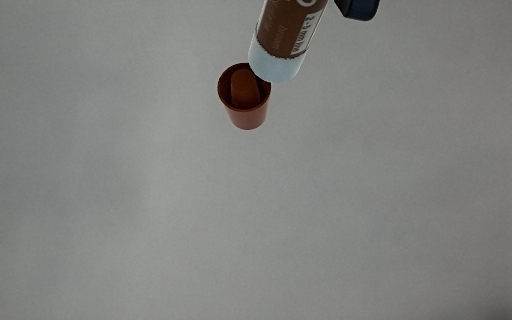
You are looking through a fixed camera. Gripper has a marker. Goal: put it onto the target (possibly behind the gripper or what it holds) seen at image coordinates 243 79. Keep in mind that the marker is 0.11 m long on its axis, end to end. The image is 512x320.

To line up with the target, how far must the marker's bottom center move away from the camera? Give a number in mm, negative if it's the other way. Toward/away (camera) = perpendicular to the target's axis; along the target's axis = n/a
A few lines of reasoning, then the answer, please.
Bottom at (273, 60), target at (243, 79)
Gap along the axis ≈ 6.5 mm
Pushed straight on, it lands at (274, 69)
Its miss has a component of 7.7 px away from the camera
Scale that way ≈ 2.65 px/mm
Offset = 7.7 / 2.65 = 2.9 mm
=> -2.9

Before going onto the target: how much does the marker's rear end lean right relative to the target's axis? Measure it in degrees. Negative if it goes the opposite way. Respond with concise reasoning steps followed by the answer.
Bottom at (273, 60)
30 mm back along its center line: (293, 9)
If it were straight, that would be at (272, 11)
The difference has a component of 21.2 px right
At about 3.48 px/mm, that's 21.2 / 3.48 = 6.1 mm
Its rear end leans asin(6.1 / 30) = 12° that way, so its bottom points left
=> 12

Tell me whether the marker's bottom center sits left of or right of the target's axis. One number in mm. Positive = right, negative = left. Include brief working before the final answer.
Bottom at (273, 60), target at (243, 79)
Gap along the axis ≈ 6.5 mm
Pushed straight on, it lands at (274, 69)
Its miss has a component of 31.7 px right
Scale that way ≈ 2.93 px/mm
Offset = 31.7 / 2.93 = 10.8 mm
=> 10.8
